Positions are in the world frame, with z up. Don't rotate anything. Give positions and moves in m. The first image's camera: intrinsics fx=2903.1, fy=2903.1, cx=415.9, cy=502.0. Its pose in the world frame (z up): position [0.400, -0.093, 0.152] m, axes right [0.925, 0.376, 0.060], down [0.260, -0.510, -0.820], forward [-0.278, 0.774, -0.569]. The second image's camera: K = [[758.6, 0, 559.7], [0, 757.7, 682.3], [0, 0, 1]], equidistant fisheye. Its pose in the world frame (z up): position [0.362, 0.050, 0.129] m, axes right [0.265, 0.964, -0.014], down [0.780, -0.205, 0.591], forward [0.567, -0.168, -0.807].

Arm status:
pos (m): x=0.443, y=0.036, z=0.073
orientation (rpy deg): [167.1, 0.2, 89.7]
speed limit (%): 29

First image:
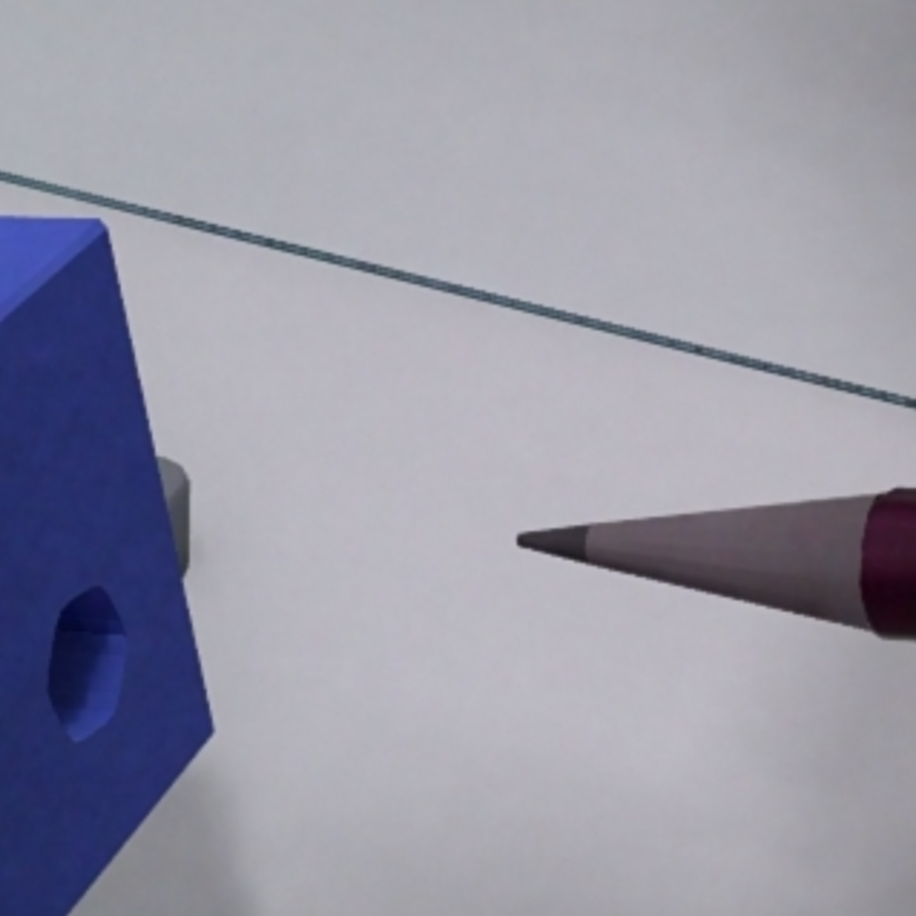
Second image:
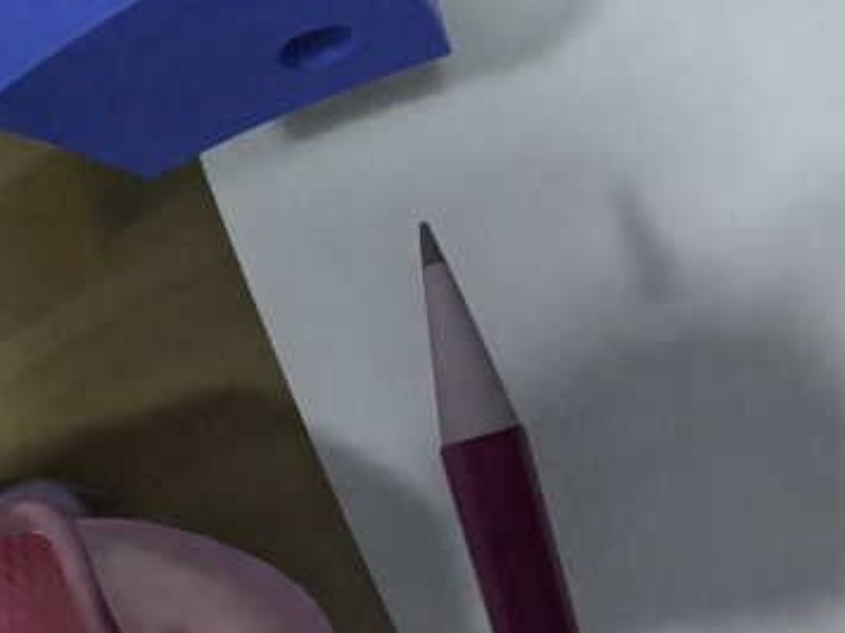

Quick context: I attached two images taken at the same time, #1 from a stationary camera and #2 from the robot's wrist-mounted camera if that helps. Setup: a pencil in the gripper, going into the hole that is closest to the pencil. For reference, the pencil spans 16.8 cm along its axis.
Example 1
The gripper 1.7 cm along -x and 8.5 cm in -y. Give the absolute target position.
x=0.426, y=-0.049, z=0.073
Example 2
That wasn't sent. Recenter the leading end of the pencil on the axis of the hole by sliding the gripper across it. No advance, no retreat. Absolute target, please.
x=0.445, y=0.029, z=0.067
